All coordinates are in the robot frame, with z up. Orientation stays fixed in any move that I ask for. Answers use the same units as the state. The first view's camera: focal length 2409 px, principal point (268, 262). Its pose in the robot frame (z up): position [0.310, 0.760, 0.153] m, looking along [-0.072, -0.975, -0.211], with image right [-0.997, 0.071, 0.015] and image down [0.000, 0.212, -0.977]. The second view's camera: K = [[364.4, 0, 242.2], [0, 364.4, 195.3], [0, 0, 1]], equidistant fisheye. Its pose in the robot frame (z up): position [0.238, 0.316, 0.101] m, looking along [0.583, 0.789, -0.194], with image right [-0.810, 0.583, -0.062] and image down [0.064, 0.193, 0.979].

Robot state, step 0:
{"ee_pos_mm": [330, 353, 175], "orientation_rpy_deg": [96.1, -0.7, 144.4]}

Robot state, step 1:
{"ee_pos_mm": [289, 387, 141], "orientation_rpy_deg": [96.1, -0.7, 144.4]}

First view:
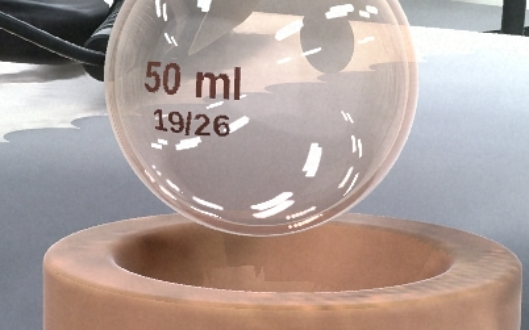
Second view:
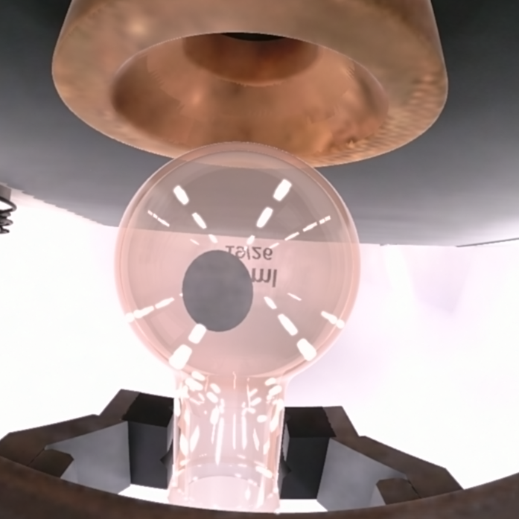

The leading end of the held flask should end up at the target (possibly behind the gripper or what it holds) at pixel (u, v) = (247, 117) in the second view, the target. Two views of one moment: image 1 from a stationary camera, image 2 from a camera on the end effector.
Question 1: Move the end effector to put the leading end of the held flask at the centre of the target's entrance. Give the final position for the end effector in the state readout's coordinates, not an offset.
[285, 382, 137]
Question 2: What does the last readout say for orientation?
[96.1, -0.7, 144.4]
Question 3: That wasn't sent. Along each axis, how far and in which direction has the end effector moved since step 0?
[-41, 34, -34]
